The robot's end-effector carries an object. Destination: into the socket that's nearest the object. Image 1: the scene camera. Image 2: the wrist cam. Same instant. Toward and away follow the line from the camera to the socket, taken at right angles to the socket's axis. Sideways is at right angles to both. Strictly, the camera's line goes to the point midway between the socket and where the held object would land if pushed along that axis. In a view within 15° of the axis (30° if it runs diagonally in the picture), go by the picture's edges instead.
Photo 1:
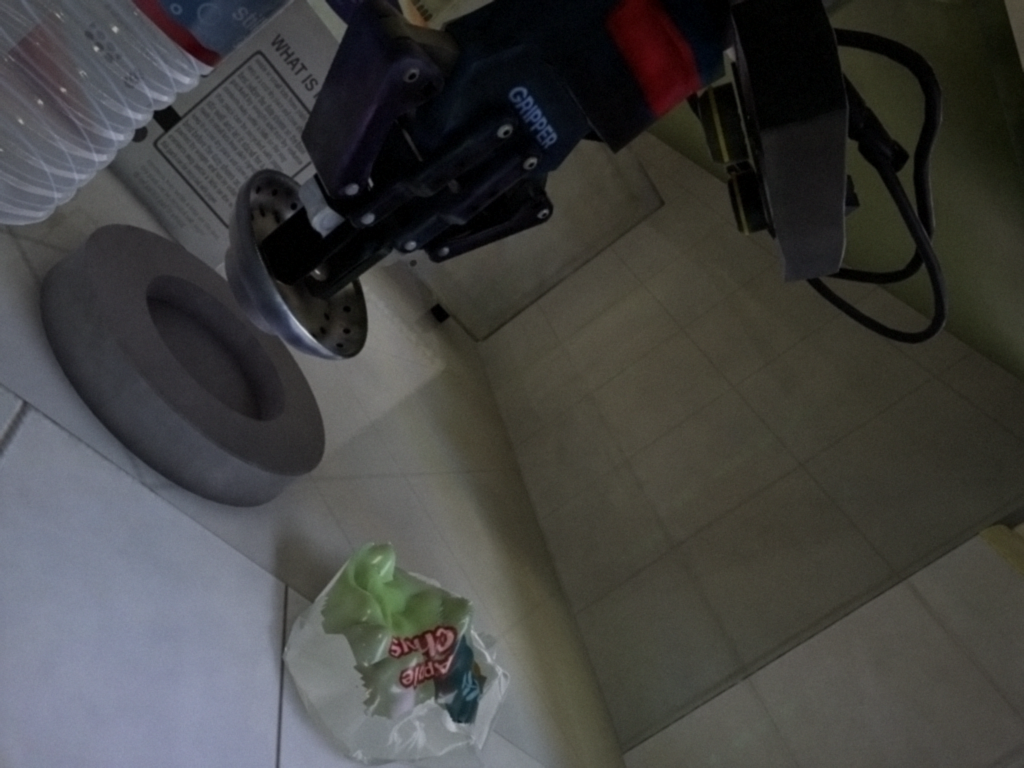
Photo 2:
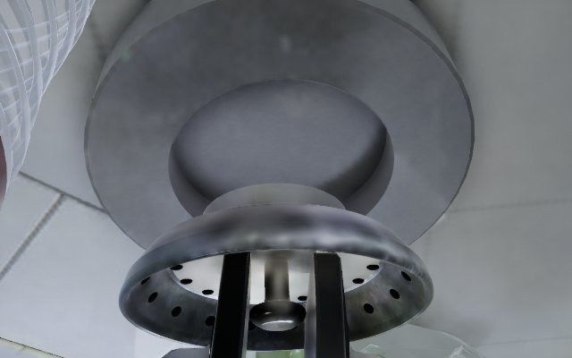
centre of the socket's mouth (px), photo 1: (220, 347)
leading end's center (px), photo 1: (258, 289)
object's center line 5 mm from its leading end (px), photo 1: (268, 284)
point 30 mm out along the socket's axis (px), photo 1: (276, 303)
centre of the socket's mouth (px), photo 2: (282, 173)
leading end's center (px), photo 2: (274, 218)
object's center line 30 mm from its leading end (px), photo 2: (278, 324)
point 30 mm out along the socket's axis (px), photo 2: (286, 244)
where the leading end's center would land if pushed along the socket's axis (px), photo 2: (271, 154)
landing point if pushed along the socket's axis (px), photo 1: (207, 330)
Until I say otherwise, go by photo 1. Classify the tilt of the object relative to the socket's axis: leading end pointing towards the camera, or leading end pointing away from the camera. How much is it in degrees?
away, 9°
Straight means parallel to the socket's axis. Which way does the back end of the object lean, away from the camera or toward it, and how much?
Toward the camera, 9 degrees.
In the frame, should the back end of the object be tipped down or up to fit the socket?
up
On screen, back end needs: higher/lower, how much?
Higher, 12°
